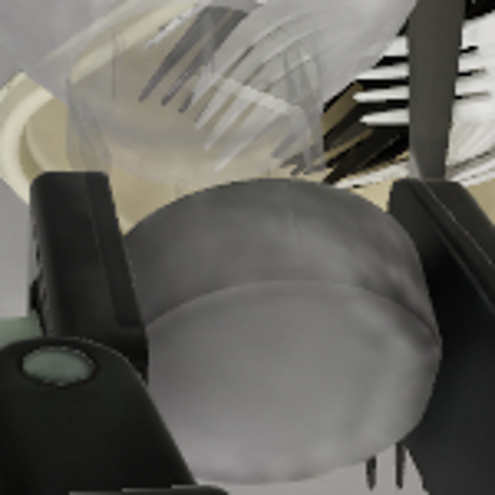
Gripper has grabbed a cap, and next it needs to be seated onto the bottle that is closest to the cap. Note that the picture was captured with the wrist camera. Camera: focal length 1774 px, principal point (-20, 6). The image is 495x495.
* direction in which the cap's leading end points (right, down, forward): [-0.02, -0.66, 0.75]
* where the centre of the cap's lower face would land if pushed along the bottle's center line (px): (251, 205)
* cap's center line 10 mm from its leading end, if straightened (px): (259, 374)
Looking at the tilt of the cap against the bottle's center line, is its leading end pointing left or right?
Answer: left
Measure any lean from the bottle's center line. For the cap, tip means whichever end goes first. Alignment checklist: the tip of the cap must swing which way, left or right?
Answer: right
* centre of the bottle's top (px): (194, 166)
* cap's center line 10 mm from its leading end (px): (270, 373)
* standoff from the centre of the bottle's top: 9.5 mm
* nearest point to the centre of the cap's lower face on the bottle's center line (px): (196, 244)
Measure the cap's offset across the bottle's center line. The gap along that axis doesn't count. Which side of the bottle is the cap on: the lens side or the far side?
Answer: the far side
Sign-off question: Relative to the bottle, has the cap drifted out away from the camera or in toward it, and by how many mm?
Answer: Out away from the camera, 5.7 mm
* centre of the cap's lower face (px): (255, 284)
